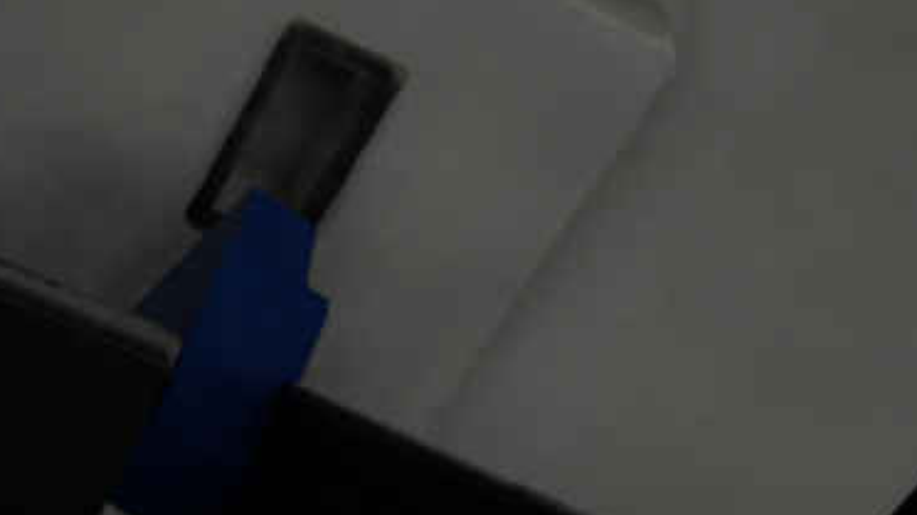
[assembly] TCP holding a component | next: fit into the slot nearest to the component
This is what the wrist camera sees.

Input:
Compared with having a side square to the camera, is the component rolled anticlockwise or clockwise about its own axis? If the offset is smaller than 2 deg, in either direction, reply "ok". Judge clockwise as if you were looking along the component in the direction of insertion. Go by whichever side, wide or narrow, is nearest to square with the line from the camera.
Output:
Clockwise
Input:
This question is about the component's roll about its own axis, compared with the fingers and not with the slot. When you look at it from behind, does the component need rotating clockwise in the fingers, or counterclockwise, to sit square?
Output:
counterclockwise
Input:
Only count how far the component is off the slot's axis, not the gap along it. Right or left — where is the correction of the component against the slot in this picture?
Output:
Right
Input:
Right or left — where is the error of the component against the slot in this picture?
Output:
Left
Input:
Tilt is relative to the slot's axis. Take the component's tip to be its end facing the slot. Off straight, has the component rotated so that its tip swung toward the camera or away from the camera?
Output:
Toward the camera
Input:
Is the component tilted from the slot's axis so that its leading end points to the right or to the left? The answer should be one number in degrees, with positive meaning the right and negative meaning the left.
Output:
1
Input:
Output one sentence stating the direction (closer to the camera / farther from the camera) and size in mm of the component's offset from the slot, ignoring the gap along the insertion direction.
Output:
The component is 7 mm farther from the camera.
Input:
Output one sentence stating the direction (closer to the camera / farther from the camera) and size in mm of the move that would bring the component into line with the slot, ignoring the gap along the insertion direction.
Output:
Move it 7 mm closer to the camera.
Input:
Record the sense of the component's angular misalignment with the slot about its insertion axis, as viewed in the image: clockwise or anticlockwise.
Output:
clockwise
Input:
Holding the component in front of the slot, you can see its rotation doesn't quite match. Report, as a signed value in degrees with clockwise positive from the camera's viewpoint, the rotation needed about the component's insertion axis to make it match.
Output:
-11 degrees
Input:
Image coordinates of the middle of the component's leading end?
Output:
(221, 271)
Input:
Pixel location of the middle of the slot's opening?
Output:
(291, 148)
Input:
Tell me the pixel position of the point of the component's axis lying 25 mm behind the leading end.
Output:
(171, 475)
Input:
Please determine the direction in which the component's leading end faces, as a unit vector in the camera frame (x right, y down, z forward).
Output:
[0.10, -0.58, 0.81]
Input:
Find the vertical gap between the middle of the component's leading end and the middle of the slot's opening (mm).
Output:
11 mm
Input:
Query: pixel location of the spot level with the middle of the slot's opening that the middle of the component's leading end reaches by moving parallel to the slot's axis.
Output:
(236, 201)
